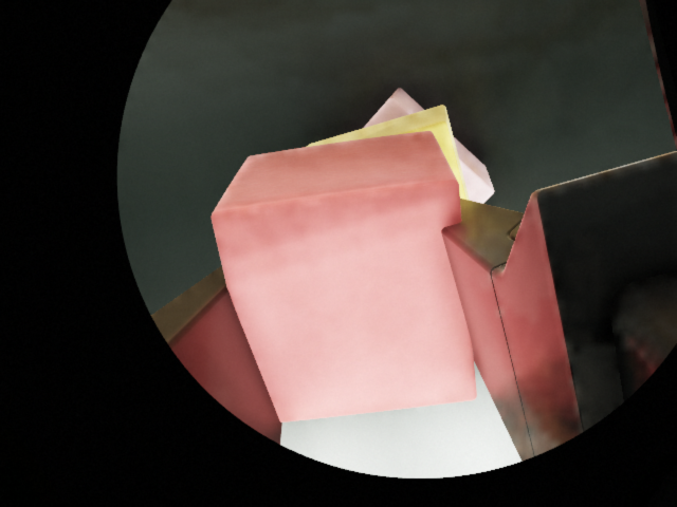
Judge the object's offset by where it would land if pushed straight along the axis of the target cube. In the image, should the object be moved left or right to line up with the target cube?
Right

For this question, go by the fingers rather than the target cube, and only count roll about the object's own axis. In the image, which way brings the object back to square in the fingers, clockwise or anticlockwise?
anticlockwise

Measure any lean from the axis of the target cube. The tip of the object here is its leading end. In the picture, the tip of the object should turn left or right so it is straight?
right

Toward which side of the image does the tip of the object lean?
Left

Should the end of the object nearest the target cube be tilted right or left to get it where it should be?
right

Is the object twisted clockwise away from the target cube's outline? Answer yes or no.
Yes

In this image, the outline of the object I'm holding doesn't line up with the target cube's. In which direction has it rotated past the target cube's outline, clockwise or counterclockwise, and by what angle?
Clockwise, 9°.

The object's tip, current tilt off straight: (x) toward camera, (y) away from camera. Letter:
x

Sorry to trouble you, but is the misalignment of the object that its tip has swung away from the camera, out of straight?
No

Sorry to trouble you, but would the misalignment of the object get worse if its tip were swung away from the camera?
No
